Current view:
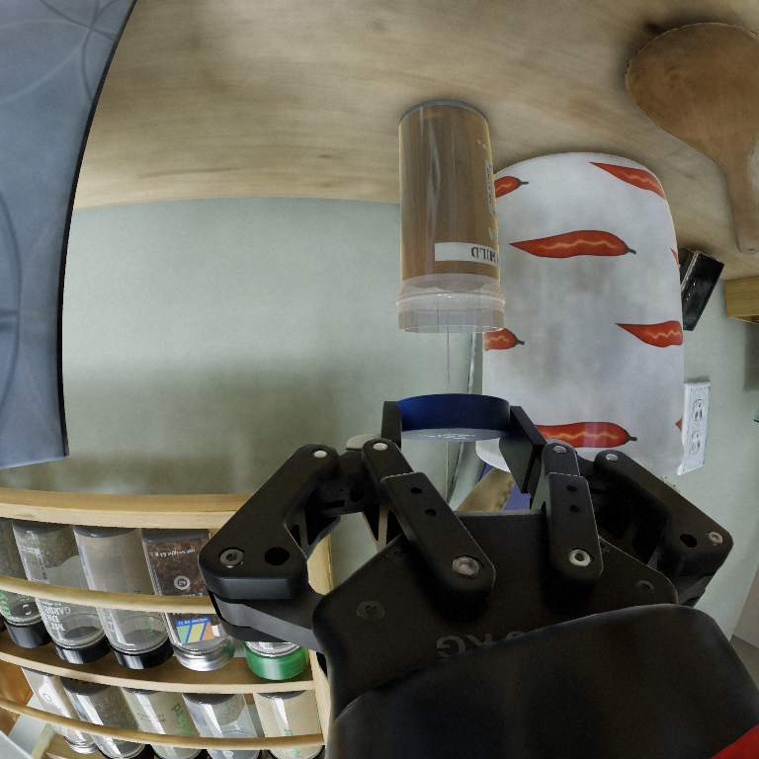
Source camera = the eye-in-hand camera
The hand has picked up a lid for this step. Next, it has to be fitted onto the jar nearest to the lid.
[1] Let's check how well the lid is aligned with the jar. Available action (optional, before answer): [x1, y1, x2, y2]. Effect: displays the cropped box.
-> [370, 300, 580, 510]
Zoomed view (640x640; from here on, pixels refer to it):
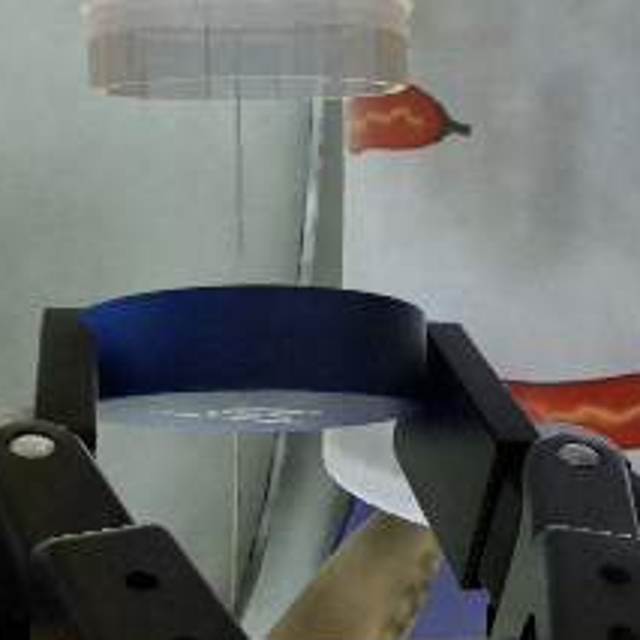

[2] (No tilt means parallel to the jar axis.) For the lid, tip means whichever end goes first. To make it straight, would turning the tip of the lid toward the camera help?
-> Yes

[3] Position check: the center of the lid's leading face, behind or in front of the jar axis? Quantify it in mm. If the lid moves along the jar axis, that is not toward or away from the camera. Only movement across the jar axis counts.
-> Hard to tell from this view: somewhere between 10.0 mm in front and 14.0 mm behind. I'd look again from closer, or from another side.

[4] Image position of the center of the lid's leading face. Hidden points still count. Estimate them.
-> (249, 323)

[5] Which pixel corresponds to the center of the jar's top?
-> (247, 90)

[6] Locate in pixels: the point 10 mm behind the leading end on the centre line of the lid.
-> (250, 393)

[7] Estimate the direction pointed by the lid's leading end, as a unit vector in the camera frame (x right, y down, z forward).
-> [0.03, -0.97, 0.26]

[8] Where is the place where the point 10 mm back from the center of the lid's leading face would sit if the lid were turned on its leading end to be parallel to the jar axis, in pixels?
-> (249, 393)

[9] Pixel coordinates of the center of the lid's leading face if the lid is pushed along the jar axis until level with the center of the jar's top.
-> (248, 91)

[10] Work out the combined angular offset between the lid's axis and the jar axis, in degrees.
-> 18
